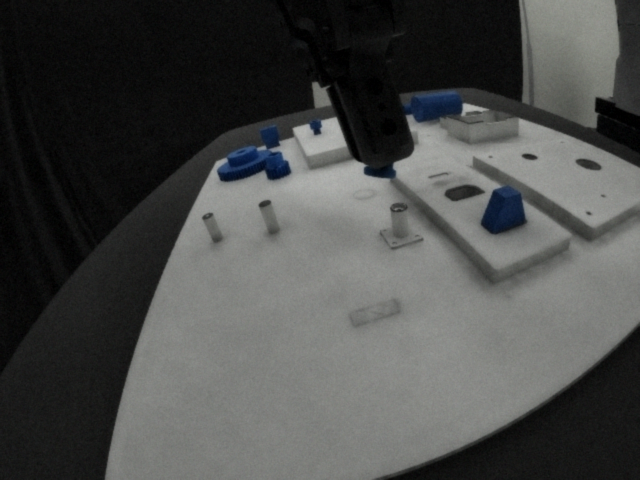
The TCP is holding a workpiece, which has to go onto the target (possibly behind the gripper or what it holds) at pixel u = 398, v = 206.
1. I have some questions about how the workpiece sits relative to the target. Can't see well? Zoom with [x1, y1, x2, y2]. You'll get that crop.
[330, 140, 430, 240]
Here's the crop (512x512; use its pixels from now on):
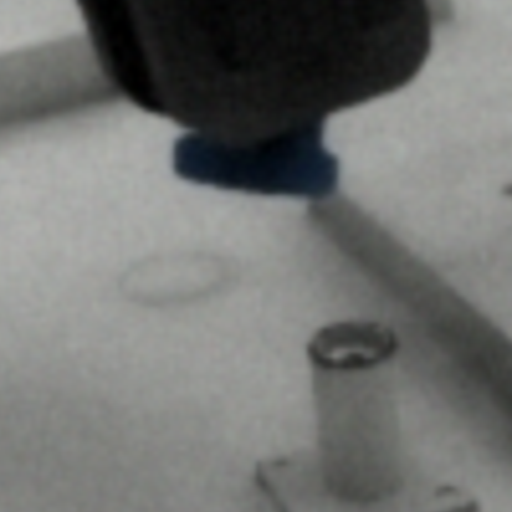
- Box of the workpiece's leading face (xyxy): [171, 169, 336, 199]
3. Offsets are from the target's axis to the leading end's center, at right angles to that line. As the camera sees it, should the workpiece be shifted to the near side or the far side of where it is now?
the far side
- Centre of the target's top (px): [352, 341]
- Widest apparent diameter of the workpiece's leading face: 166 px
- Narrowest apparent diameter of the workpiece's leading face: 21 px
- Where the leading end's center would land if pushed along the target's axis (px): [277, 362]
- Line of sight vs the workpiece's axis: 83°
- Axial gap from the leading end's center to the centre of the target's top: 18 mm
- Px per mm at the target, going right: 10.7
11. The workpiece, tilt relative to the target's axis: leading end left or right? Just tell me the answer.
Left
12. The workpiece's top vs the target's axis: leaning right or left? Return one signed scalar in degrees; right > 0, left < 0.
14
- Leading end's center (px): [253, 183]
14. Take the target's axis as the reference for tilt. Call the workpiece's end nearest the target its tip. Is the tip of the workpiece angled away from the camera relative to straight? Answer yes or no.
no
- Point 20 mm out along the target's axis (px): [330, 141]
